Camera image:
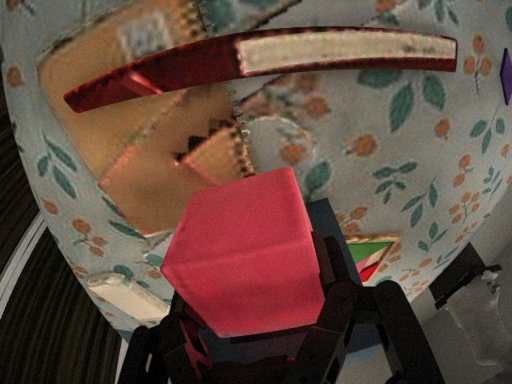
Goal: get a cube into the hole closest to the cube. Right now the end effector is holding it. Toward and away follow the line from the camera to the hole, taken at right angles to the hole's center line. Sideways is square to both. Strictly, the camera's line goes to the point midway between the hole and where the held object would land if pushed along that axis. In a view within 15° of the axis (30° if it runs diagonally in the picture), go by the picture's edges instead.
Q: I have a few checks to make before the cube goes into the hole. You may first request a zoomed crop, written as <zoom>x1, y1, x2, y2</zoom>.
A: <zoom>160, 154, 390, 384</zoom>
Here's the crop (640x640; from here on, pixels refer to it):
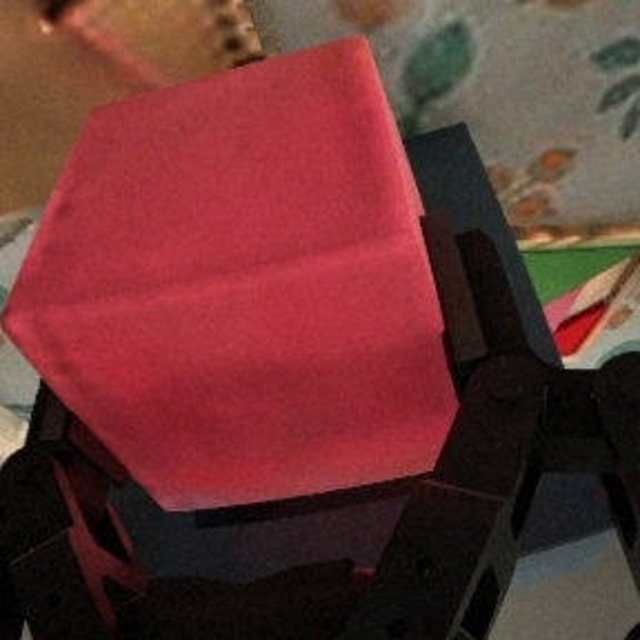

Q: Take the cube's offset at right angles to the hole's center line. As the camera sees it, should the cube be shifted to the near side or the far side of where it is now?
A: the far side

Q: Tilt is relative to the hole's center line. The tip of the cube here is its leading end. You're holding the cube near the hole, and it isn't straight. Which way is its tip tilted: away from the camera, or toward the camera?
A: toward

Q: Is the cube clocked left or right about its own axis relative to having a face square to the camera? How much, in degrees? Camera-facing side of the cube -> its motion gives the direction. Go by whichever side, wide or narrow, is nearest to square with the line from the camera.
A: Left, 17 degrees

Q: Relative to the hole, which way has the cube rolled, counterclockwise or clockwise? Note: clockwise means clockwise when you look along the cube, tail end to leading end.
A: Clockwise
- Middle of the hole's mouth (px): (312,396)
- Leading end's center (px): (315,370)
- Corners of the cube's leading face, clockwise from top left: (191,299), (432,241), (489,458), (166,514)
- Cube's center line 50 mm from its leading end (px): (248,224)
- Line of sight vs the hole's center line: 29 degrees
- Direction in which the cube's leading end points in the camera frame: [0.31, 0.83, 0.47]
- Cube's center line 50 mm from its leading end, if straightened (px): (255,251)
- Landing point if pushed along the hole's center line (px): (339,417)
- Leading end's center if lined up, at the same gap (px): (284,346)
